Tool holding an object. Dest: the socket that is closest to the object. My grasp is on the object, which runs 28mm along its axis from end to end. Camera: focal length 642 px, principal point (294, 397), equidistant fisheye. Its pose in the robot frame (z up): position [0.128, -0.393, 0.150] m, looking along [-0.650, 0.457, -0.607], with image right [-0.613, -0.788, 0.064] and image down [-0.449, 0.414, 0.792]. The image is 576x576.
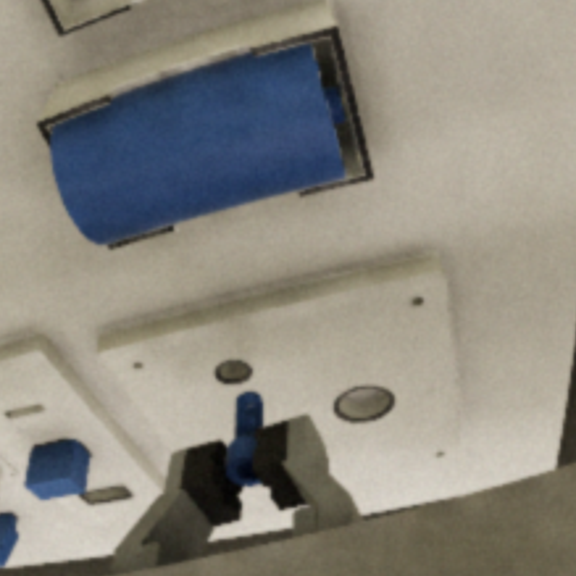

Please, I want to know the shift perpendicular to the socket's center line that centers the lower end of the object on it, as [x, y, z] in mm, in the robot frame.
[-1.6, 7.8, 0.0]
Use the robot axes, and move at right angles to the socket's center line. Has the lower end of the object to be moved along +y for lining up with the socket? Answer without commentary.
Yes
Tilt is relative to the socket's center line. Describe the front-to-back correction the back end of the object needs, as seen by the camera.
Leaning away from the camera
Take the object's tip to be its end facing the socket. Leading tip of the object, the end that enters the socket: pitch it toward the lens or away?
Toward the lens
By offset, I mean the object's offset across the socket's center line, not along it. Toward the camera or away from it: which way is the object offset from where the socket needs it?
Toward
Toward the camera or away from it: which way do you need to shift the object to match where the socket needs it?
Away
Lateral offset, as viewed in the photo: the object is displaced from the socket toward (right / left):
Right
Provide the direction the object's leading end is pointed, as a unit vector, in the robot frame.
[-0.14, 0.09, -0.99]
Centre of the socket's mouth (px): (233, 372)
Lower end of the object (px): (249, 401)
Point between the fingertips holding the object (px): (250, 445)
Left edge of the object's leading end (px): (235, 401)
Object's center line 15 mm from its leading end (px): (249, 437)
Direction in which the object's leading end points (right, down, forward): [-0.05, -0.68, 0.73]
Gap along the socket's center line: 17 mm
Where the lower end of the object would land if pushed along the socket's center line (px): (248, 359)
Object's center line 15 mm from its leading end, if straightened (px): (250, 442)
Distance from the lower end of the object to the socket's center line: 8 mm
